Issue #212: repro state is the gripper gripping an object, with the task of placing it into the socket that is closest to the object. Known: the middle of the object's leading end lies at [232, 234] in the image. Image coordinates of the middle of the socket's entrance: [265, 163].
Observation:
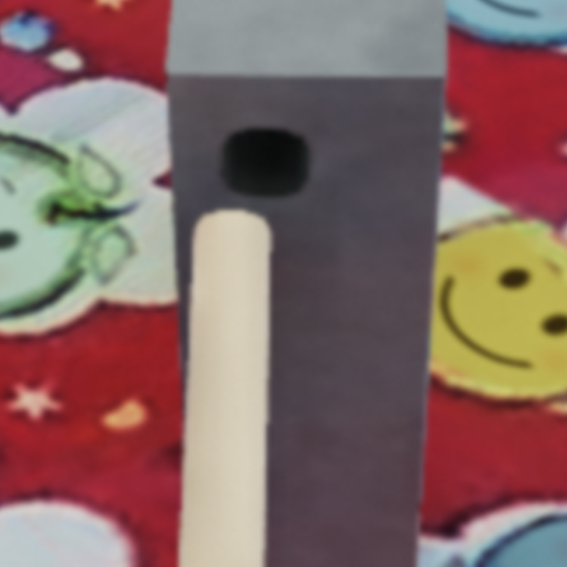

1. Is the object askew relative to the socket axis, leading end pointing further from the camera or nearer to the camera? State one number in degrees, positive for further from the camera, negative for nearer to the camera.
1
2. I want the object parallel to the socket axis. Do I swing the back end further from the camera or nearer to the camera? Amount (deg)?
1° further
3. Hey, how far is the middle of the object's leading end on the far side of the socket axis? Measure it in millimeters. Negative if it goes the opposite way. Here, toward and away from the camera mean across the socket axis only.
-3
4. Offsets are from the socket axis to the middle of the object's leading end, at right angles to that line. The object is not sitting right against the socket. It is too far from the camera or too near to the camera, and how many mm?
Too near to the camera, by 3 mm.
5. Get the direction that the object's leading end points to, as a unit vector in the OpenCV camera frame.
[0.04, -0.77, 0.64]
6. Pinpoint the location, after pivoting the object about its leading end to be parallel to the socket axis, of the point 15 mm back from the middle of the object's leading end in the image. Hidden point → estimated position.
[220, 409]
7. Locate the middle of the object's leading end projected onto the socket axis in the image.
[259, 270]
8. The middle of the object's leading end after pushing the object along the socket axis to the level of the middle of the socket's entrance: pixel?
[239, 126]
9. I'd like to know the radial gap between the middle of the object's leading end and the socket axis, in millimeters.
3
